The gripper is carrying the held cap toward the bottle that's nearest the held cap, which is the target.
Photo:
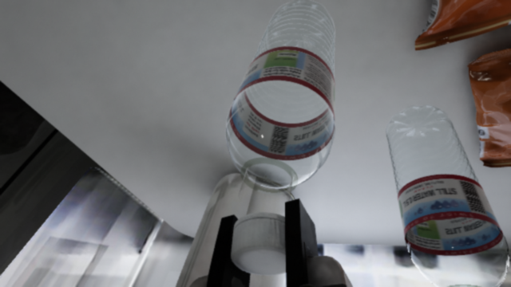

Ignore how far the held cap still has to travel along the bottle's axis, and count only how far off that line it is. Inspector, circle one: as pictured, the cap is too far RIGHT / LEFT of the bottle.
Right
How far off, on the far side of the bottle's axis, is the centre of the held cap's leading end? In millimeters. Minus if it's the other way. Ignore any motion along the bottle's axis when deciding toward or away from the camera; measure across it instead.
4.8
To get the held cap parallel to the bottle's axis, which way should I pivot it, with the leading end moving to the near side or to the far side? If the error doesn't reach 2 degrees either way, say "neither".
near side
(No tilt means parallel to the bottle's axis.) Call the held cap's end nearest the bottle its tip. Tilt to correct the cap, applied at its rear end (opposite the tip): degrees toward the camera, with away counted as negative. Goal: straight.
-6°
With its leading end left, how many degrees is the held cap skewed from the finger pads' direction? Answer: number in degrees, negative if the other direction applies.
-1
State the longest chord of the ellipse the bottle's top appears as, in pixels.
59 px
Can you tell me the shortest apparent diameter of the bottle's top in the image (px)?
34 px
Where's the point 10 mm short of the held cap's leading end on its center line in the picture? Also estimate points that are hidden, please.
(264, 251)
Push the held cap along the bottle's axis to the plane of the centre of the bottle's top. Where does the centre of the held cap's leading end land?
(273, 185)
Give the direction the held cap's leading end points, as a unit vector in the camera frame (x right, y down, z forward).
[0.06, -0.66, 0.75]
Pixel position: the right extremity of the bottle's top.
(297, 185)
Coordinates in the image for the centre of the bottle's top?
(268, 179)
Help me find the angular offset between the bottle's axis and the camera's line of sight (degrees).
54 degrees
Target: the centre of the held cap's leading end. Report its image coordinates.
(264, 230)
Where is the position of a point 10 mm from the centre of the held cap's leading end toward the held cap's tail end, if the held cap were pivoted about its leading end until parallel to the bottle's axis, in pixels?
(260, 251)
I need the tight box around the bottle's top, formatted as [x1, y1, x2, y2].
[240, 159, 297, 195]
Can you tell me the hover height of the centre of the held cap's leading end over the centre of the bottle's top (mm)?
25.0 mm
